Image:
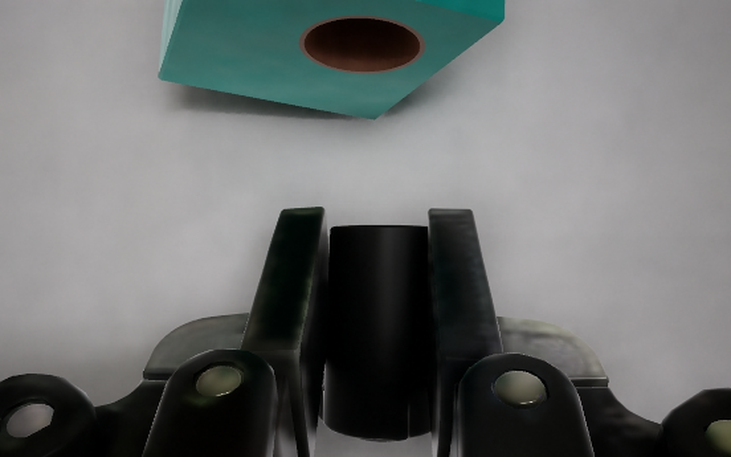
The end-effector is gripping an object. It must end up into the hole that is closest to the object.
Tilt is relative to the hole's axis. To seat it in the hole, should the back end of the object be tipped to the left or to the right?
left
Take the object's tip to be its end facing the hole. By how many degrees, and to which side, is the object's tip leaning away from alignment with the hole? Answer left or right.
3 degrees, left
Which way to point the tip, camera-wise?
Away from the camera.
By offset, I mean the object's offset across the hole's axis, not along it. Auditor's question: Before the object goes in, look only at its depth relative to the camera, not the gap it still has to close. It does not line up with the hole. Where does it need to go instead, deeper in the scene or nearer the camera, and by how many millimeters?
Nearer the camera, 3.6 mm
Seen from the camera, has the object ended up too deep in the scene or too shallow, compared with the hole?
Too deep
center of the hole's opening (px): (361, 47)
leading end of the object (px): (381, 226)
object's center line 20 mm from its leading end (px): (381, 349)
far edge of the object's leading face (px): (380, 227)
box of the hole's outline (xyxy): [304, 18, 420, 71]
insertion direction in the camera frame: [0.05, -0.99, 0.15]
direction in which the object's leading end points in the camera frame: [0.00, -1.00, -0.03]
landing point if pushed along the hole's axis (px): (388, 57)
